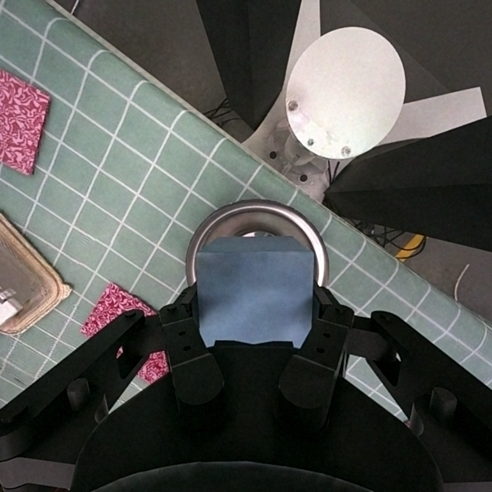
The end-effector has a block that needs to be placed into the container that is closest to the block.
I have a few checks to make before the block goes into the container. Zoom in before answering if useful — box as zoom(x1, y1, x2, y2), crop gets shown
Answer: zoom(150, 130, 440, 420)
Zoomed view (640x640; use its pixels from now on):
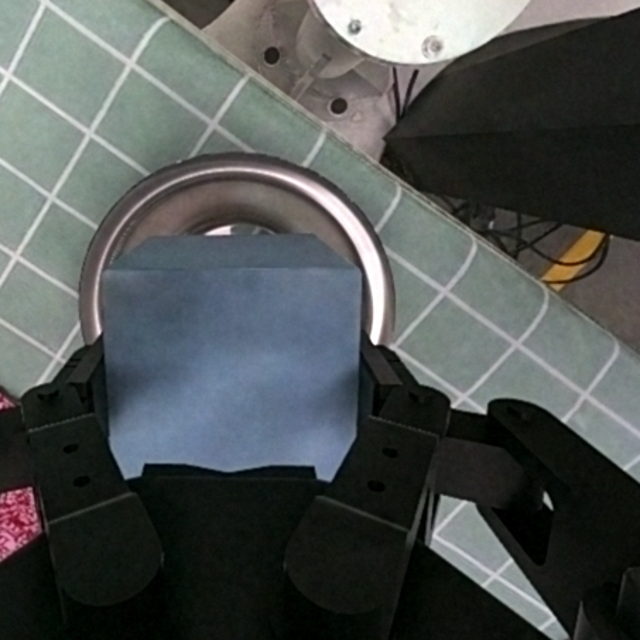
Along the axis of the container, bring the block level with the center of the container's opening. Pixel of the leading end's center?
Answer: (232, 314)
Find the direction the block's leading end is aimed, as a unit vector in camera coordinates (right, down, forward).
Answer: [0.05, -0.18, 0.98]
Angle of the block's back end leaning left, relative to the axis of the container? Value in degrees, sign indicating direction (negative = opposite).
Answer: -1
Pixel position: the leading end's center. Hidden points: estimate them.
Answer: (232, 319)
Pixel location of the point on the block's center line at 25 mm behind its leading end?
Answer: (232, 340)
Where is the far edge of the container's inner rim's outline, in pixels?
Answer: (229, 450)
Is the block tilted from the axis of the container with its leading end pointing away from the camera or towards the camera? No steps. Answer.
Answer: Away
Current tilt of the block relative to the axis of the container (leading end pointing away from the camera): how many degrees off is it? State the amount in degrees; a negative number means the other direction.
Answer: 3
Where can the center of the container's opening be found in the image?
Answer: (234, 314)
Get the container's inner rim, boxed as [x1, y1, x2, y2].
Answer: [83, 157, 388, 449]
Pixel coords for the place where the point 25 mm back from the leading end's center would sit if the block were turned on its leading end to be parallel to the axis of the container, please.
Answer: (231, 344)
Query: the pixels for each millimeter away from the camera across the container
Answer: 2.2
